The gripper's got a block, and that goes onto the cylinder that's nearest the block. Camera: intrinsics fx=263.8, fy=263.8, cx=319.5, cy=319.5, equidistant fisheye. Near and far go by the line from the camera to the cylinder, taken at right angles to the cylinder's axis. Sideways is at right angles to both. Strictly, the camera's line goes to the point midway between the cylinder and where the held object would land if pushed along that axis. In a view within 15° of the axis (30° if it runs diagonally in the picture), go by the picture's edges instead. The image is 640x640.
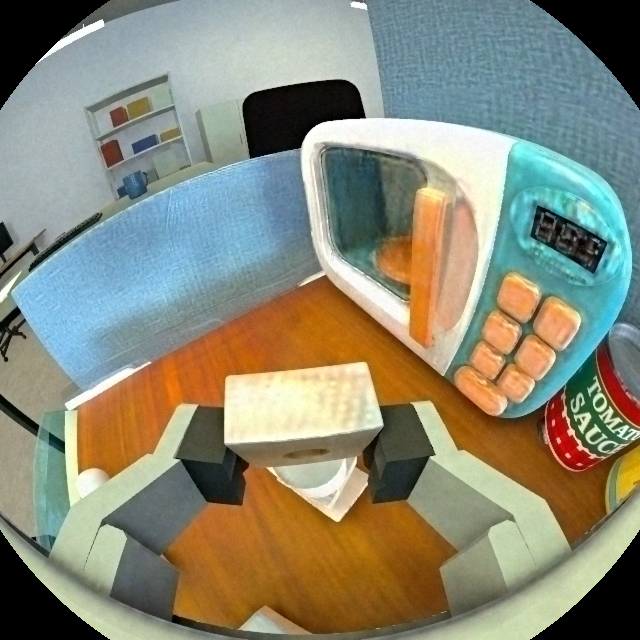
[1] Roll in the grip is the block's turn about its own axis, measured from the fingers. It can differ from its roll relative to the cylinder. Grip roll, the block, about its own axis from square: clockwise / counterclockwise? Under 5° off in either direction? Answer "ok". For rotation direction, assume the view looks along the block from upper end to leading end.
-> Counterclockwise
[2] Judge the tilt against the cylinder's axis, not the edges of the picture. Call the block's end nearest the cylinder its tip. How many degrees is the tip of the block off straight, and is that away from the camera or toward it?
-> 8°, away from the camera
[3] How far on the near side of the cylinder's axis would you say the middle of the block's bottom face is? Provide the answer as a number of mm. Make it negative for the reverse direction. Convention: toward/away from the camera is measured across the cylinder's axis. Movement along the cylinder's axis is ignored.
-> 5.3
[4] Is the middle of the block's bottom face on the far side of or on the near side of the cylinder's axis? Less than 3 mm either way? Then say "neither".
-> Near side
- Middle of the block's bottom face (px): [304, 439]
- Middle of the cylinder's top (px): [306, 453]
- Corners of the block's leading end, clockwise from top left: [252, 420], [350, 410], [360, 456], [254, 468]
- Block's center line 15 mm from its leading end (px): [302, 424]
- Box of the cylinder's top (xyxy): [270, 420, 344, 489]
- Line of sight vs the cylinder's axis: 18°
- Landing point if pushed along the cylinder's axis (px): [316, 462]
